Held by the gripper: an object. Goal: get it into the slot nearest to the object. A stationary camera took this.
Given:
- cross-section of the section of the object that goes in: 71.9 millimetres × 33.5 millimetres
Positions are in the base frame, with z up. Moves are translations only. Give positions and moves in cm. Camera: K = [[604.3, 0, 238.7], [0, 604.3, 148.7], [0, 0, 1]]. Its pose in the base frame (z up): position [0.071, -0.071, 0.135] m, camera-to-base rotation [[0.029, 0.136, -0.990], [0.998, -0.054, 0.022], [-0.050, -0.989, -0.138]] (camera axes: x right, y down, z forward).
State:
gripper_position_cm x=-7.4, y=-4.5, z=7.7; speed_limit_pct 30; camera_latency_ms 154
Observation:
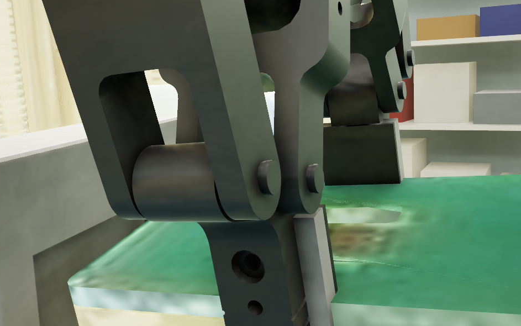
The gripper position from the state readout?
x=-7.4, y=-4.5, z=7.7
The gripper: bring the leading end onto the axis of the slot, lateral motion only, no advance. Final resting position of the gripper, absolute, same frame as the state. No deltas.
x=-7.5, y=-4.5, z=7.7
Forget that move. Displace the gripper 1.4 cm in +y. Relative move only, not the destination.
x=0.0, y=1.4, z=0.0
